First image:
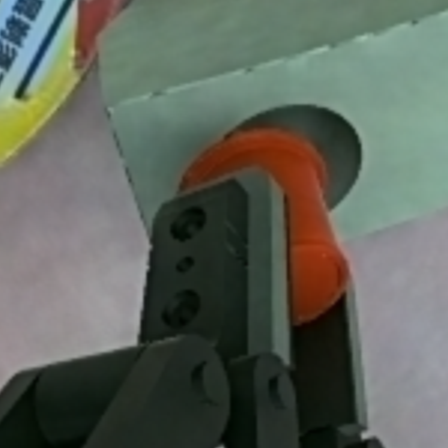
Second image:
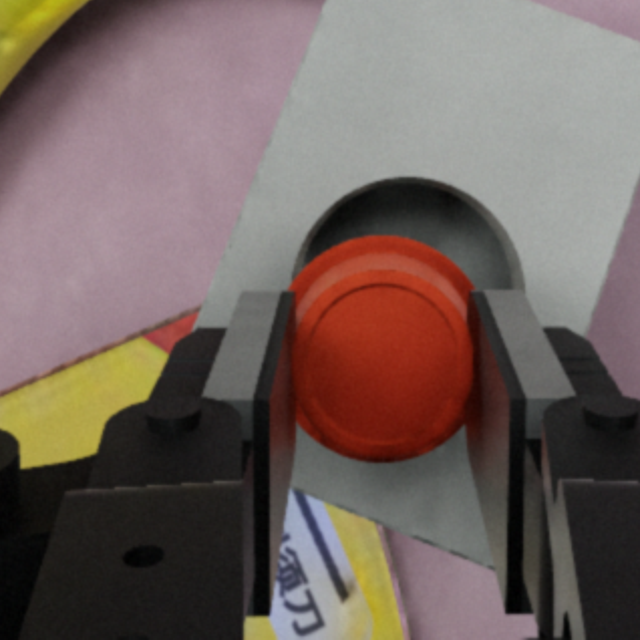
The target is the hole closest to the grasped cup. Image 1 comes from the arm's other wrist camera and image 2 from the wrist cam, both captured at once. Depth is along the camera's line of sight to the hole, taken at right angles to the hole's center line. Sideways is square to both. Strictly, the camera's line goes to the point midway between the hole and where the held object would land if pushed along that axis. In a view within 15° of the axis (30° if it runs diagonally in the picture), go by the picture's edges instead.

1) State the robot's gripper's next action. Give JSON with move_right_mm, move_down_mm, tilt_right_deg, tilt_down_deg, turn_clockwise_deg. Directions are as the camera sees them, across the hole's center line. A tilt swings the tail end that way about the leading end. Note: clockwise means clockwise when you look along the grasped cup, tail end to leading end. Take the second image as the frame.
{"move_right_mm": 3.8, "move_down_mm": -6.9, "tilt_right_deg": 0, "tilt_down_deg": 2, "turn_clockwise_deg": 0}
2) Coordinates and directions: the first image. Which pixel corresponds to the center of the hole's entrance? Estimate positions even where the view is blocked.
[284, 173]
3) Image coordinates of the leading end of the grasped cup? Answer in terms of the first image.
[251, 190]
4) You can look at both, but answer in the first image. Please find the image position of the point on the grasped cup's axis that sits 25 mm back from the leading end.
[286, 275]
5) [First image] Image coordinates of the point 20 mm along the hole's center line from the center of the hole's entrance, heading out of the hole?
[312, 237]
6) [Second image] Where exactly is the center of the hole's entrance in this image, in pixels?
[408, 295]
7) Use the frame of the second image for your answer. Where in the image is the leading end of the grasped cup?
[381, 346]
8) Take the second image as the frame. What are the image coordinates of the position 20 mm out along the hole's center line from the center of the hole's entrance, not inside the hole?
[411, 303]
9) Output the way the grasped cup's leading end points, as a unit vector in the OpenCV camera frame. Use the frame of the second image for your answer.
[-0.02, 0.19, 0.98]
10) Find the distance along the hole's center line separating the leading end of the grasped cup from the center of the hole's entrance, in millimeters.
3.4 mm
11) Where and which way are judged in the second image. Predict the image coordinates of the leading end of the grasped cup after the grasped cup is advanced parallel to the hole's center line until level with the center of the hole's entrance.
[381, 344]
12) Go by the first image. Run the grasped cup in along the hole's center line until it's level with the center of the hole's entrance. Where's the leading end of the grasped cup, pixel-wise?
[247, 179]
